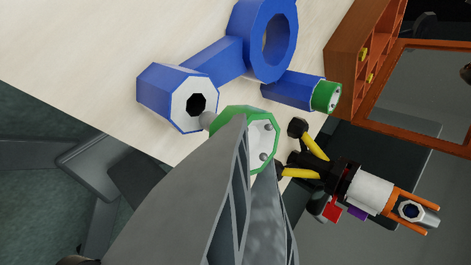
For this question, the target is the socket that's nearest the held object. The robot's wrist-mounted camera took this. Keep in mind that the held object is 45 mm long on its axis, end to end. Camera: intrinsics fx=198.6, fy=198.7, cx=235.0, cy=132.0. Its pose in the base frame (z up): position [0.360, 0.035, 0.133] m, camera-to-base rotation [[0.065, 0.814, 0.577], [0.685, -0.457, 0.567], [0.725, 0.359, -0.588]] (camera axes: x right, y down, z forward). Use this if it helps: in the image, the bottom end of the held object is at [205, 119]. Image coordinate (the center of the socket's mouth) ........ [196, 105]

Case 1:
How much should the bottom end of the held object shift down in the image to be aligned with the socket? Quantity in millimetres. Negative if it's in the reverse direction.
-5.2
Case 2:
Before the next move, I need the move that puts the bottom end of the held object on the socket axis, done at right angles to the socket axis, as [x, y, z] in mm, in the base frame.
[-8.5, -1.3, 0.0]
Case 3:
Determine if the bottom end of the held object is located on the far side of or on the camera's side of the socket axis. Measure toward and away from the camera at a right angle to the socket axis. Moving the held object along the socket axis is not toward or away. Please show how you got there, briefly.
Leading end at [205, 119], socket at [196, 105]
Gap along the axis ≈ 4.8 mm
Pushed straight in, it lands at [200, 116]
Its miss has a component of 8.6 px away from the camera
Scale that way ≈ 1.25 px/mm
Offset = 8.6 / 1.25 = 6.9 mm
Answer: far side
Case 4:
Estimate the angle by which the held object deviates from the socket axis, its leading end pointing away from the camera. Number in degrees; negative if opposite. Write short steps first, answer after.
Leading end at [205, 119]
30 mm back along its center line: [236, 135]
If it were straight, that would be at [242, 137]
The difference has a component of 5.6 px towards the camera
At about 1.12 px/mm, that's 5.6 / 1.12 = 5.0 mm
Its back end leans asin(5.0 / 30) = 10° that way, so its leading end points away from the camera
Answer: 10
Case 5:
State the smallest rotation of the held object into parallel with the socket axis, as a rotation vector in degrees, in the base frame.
[-7, 6, 0]
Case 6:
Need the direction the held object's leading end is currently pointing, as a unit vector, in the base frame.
[0.11, 0.12, -0.99]
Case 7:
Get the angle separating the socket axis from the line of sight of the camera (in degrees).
41 degrees
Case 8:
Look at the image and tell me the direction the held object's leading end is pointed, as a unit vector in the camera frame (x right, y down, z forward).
[-0.62, -0.32, 0.71]
